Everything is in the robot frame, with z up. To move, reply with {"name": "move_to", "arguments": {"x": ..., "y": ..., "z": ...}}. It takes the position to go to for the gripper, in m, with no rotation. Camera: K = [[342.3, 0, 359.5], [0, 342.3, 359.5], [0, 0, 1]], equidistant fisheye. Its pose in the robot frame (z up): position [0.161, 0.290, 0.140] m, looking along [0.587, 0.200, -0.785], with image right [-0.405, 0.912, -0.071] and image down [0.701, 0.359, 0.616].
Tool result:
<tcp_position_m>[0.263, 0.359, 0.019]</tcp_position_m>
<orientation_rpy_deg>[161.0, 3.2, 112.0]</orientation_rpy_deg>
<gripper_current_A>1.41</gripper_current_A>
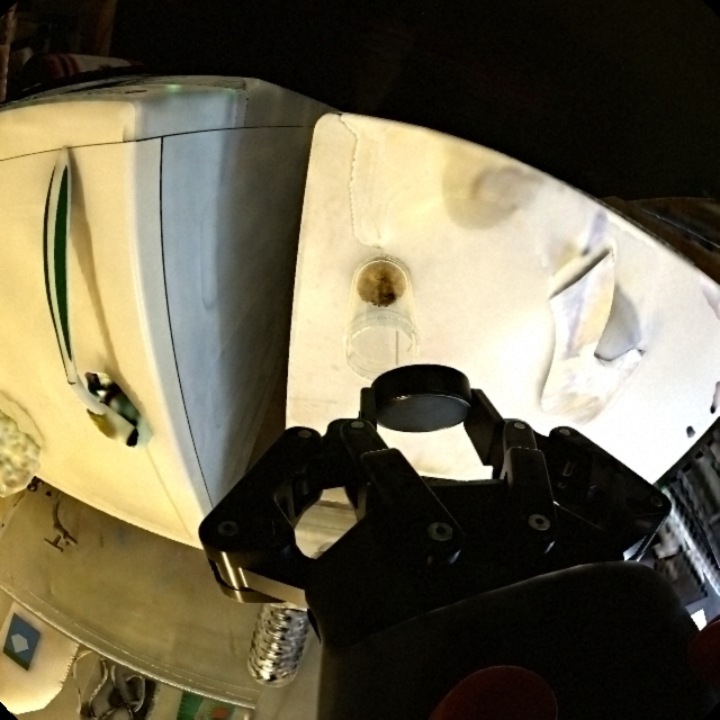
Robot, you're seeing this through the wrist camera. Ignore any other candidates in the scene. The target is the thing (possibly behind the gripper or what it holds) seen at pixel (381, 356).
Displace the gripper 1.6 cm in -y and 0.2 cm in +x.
{"name": "move_to", "arguments": {"x": 0.265, "y": 0.343, "z": 0.019}}
